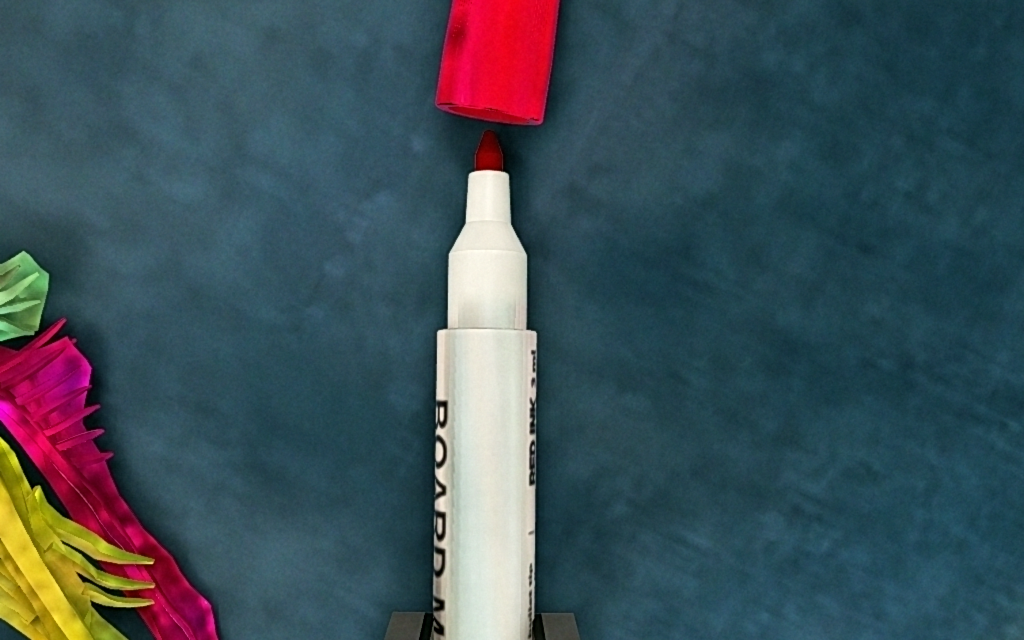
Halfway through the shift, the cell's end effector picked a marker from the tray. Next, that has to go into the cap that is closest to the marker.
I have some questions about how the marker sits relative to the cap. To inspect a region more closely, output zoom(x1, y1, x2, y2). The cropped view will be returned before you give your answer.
zoom(420, 50, 690, 320)
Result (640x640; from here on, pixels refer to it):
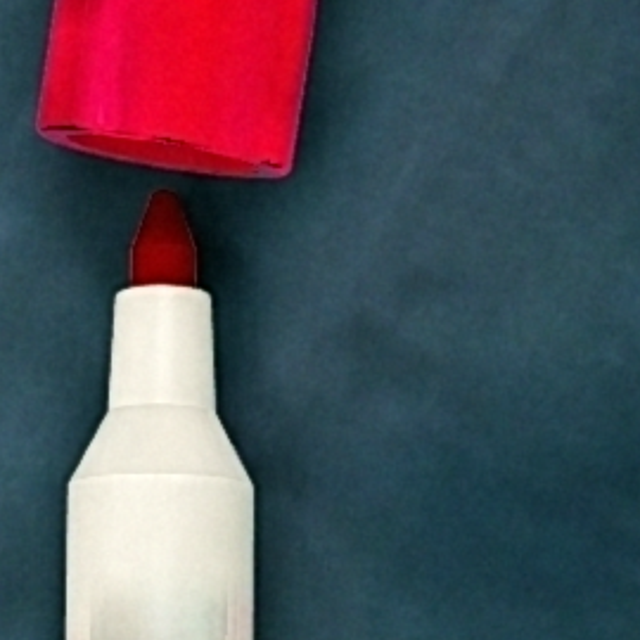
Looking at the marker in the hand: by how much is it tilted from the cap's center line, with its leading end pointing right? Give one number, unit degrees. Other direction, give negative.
-8
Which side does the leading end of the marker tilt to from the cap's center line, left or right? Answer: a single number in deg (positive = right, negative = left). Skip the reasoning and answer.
-8
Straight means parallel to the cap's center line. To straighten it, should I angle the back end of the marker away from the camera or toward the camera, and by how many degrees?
Away from the camera, 10 degrees
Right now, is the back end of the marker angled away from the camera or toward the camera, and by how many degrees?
Toward the camera, 10 degrees
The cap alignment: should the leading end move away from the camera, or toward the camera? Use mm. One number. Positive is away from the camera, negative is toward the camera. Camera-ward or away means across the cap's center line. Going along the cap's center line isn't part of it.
-3.7
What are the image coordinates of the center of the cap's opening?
(163, 154)
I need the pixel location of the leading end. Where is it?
(164, 192)
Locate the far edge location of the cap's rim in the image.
(161, 164)
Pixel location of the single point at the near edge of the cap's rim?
(164, 143)
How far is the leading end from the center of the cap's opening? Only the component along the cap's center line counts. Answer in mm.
2.1 mm
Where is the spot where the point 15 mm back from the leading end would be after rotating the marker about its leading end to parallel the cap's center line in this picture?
(129, 413)
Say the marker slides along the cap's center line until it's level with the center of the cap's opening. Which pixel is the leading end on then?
(169, 161)
